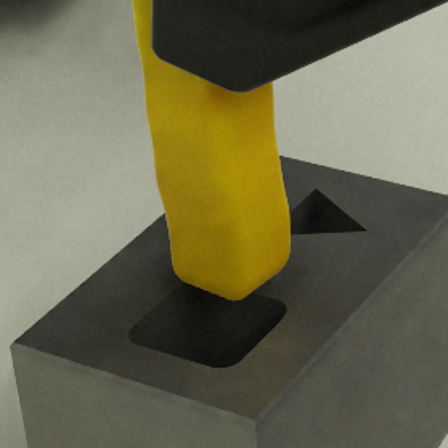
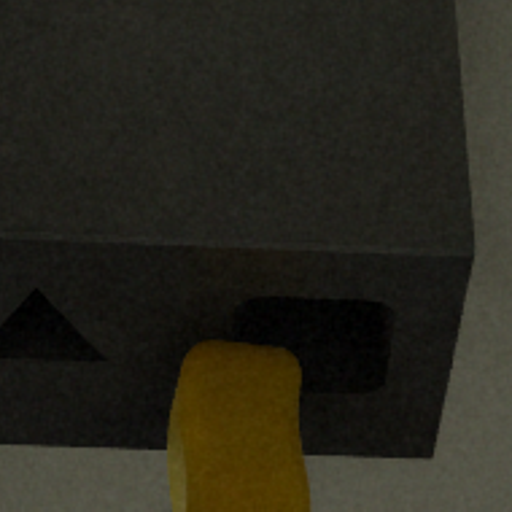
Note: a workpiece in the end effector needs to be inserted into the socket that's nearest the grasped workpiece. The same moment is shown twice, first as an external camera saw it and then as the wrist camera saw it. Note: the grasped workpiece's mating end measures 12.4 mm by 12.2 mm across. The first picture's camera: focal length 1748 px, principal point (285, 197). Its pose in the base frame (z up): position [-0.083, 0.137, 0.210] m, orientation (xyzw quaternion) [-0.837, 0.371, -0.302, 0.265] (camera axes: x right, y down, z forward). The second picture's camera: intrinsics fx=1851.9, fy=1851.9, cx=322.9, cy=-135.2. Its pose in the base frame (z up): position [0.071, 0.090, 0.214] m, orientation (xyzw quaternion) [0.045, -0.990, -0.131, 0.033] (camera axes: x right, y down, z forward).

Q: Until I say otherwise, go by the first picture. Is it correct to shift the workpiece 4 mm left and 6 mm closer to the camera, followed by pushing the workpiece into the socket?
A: Not yet. Turn the workpiece 7° counterclockwise, as seen from its back end. Then make that move, and guide it straight in.
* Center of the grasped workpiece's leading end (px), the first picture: (233, 277)
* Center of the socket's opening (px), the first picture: (208, 321)
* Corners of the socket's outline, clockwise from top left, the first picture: (119, 339), (189, 274), (296, 304), (229, 373)
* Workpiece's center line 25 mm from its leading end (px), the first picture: (211, 102)
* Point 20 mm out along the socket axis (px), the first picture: (193, 181)
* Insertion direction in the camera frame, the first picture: [0.07, 0.86, 0.51]
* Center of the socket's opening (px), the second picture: (311, 346)
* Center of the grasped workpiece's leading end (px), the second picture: (236, 365)
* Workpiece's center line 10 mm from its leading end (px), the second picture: (235, 458)
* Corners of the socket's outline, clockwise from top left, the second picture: (235, 295), (398, 301), (383, 395), (229, 389)
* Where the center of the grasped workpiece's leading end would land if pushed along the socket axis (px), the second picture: (237, 348)
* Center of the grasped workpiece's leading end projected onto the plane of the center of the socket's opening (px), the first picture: (234, 290)
